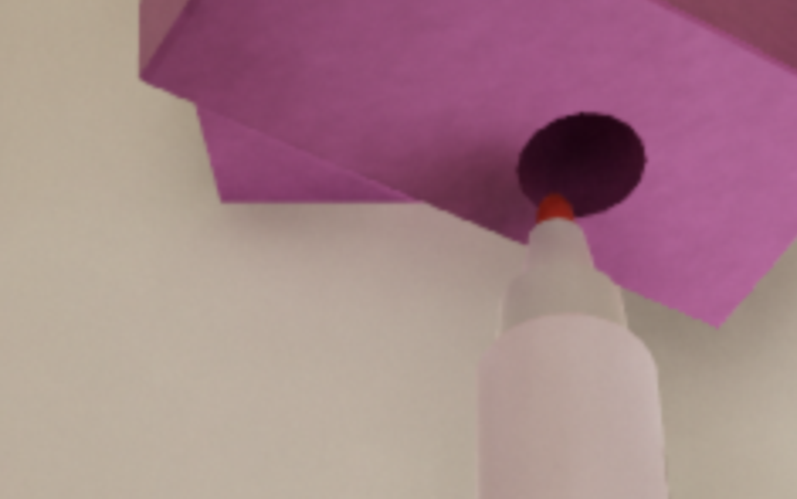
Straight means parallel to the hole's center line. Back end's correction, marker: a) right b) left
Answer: a
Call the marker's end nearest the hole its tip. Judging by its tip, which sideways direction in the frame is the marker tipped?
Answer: Right
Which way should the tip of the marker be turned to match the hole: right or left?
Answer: Left
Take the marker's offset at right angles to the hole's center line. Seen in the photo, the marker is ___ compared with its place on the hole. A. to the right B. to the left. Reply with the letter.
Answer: B
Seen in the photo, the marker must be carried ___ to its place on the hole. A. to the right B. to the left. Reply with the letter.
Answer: A
